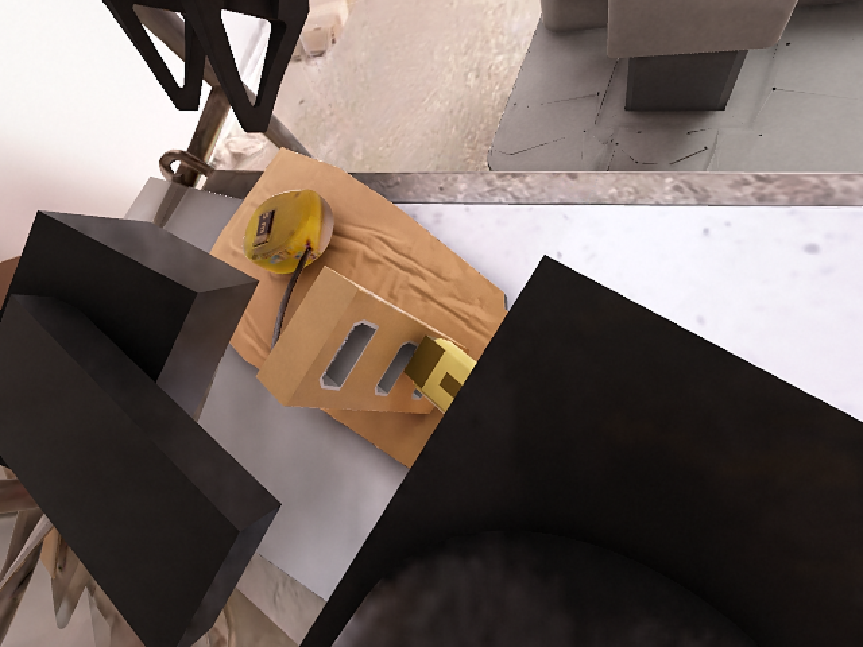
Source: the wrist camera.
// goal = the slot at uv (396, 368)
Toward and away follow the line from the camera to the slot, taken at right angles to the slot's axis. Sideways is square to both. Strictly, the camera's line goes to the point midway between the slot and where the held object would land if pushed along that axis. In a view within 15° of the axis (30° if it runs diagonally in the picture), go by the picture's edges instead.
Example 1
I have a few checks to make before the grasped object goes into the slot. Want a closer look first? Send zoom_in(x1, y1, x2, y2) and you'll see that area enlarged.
zoom_in(360, 290, 500, 430)
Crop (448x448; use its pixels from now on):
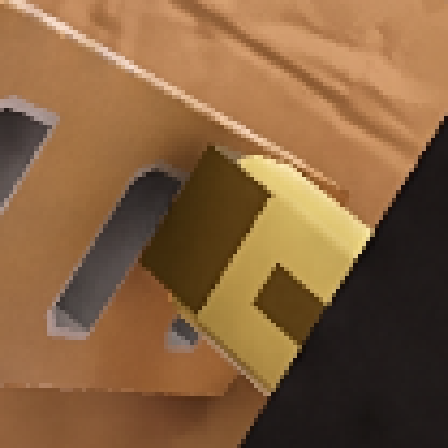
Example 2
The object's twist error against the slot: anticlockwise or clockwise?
The twist error is anticlockwise.
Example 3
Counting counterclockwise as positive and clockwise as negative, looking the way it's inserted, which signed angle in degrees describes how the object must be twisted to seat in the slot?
-7°
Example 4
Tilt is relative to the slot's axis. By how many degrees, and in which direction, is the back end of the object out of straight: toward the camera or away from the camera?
8°, toward the camera
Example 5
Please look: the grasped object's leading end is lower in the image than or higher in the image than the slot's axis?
Higher
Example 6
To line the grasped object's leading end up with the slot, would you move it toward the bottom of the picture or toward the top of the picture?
Down
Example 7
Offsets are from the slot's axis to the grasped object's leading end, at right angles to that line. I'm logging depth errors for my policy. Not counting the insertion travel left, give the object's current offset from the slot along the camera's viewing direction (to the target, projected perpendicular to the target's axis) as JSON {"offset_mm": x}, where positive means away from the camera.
{"offset_mm": 6}
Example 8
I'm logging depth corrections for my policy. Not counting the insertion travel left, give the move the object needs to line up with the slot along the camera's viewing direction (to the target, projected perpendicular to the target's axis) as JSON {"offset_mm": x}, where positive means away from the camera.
{"offset_mm": -6}
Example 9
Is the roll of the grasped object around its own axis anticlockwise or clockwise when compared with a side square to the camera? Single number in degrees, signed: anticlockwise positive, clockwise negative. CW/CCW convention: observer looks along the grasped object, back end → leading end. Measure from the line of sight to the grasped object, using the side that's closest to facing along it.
17
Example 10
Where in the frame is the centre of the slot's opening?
(115, 251)
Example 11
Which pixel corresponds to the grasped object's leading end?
(198, 208)
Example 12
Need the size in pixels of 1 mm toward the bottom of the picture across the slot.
6.5
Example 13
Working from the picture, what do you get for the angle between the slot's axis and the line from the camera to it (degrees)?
61°
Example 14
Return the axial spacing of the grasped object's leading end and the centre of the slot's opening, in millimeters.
4 mm
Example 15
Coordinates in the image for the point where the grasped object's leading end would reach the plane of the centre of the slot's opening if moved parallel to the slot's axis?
(178, 195)
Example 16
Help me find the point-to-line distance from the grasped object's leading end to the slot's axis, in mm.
14 mm
